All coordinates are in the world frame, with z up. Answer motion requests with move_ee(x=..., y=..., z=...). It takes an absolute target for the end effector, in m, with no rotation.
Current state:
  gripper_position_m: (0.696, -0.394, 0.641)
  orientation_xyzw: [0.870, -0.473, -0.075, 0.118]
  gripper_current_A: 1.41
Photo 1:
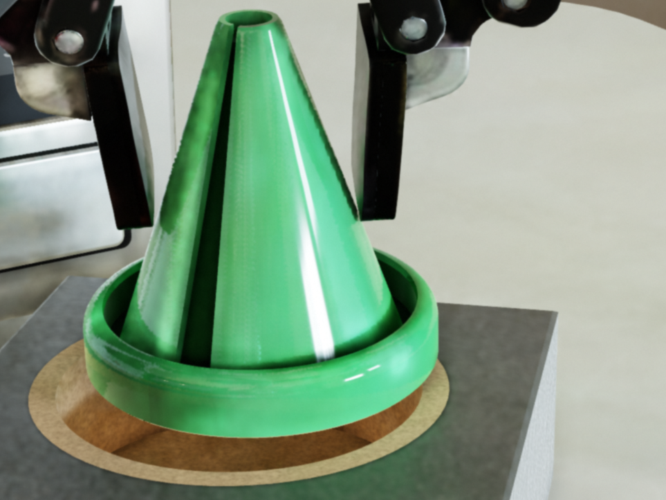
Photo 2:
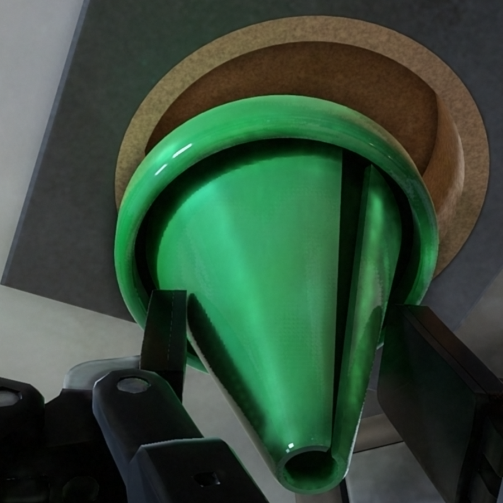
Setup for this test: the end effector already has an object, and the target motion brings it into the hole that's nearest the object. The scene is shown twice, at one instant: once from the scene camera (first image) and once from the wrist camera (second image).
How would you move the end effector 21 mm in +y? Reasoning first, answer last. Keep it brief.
Now at (0.696, -0.394, 0.641)
Move by (0.000, 0.021, 0.000)
x: 0.696 + 0.000 = 0.696
y: -0.394 + 0.021 = -0.373
z: 0.641 + 0.000 = 0.641
So: move_ee(x=0.696, y=-0.373, z=0.641)
